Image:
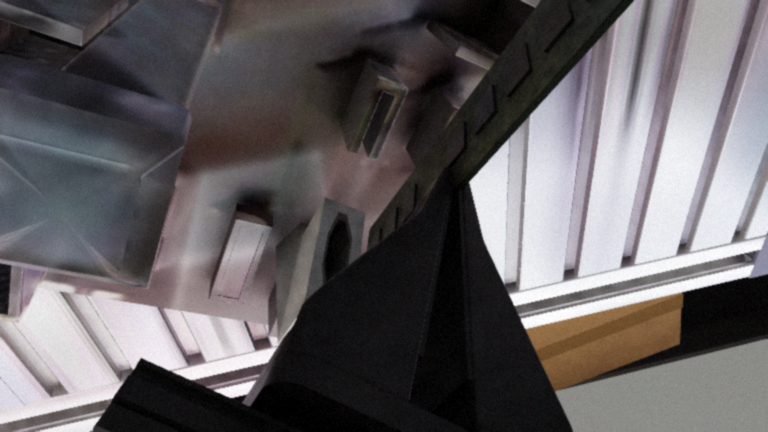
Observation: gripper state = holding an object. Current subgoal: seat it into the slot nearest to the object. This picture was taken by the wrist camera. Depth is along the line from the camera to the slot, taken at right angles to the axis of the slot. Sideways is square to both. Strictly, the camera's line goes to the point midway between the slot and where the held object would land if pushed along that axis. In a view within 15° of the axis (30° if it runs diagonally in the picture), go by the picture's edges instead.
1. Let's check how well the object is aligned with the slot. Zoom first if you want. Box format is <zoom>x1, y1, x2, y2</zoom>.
<zoom>260, 0, 660, 400</zoom>
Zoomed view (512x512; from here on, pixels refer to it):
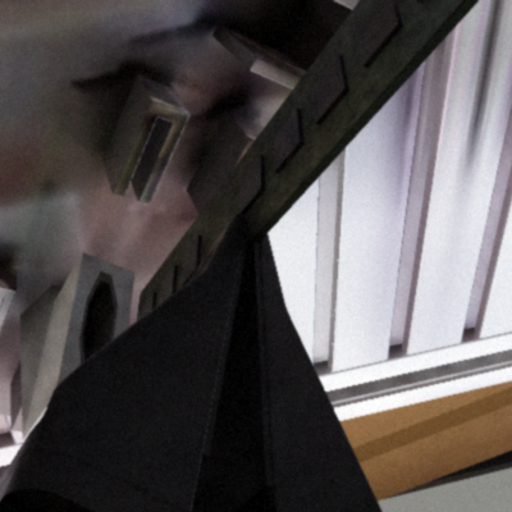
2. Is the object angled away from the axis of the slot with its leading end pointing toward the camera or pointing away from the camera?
away
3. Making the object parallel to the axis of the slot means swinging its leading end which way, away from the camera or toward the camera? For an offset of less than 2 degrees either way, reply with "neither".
toward
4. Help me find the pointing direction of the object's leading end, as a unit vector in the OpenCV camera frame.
[-0.42, 0.55, 0.73]
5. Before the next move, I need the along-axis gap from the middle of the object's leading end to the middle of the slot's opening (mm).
14.2 mm
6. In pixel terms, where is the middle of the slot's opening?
(98, 324)
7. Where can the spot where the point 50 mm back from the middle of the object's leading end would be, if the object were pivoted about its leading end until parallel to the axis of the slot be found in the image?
(220, 228)
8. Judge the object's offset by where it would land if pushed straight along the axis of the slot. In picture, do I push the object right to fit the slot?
No
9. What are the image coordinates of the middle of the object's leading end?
(136, 334)
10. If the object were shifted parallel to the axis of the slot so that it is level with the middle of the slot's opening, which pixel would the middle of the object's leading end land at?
(118, 358)
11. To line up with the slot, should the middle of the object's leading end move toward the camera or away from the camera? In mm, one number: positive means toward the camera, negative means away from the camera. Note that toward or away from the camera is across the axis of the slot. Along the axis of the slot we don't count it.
-6.7
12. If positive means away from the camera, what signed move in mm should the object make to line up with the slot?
+6.7 mm
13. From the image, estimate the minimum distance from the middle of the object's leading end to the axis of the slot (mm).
13.4 mm
